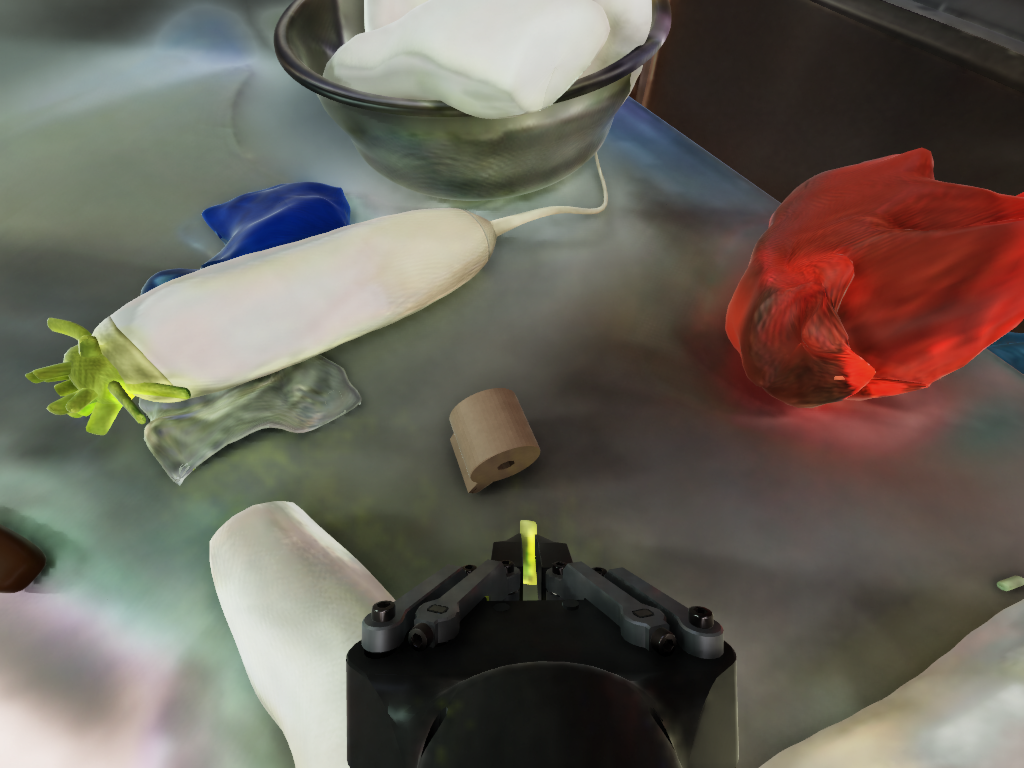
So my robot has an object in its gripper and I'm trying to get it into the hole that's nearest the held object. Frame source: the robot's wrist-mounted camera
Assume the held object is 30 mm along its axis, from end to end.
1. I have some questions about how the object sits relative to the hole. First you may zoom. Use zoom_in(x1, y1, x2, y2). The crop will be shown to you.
zoom_in(450, 380, 650, 580)
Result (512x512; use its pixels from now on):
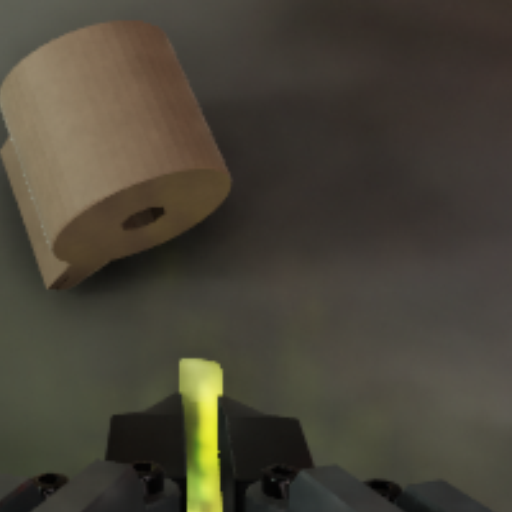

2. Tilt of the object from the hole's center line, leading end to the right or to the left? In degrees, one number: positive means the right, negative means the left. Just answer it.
22

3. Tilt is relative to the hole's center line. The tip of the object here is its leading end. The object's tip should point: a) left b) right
a

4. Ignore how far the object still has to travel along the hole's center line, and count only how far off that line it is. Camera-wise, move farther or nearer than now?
Farther

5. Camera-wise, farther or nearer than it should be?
Nearer

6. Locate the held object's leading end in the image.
(199, 358)

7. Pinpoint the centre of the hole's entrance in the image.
(143, 218)

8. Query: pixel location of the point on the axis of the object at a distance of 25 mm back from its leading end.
(200, 495)

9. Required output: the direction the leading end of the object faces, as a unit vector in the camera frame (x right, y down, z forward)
[0.01, -0.87, 0.49]

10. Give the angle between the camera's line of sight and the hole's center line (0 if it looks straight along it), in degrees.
70°

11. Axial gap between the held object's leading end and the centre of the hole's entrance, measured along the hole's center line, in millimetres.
32.2 mm

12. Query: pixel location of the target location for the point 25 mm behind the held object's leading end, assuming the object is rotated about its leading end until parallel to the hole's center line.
(250, 485)

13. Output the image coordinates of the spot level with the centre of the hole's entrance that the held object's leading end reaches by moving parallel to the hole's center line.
(141, 214)
